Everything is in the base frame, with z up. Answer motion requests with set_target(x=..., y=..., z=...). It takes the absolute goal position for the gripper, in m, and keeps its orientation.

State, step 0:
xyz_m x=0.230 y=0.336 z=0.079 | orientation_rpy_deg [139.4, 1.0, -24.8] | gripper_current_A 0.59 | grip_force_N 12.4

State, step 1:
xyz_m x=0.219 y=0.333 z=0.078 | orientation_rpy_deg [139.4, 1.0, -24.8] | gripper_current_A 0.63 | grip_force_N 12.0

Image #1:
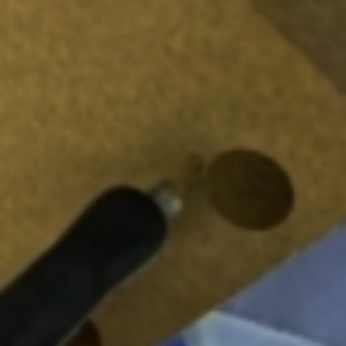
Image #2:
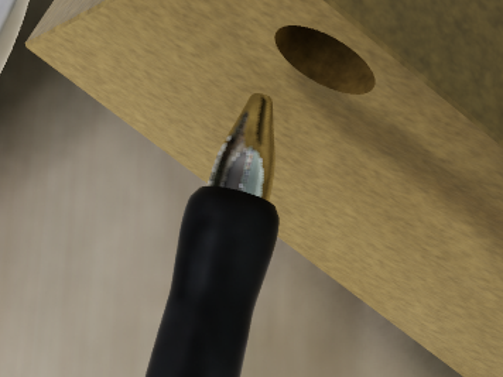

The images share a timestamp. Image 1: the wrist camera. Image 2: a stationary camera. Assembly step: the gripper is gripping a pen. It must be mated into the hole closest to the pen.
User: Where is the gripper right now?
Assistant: x=0.219 y=0.333 z=0.078
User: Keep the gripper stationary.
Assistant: set_target(x=0.219, y=0.333, z=0.078)
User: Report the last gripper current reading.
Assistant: 0.63 A
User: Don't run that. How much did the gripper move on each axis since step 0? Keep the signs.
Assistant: x=-0.011 y=-0.003 z=-0.001
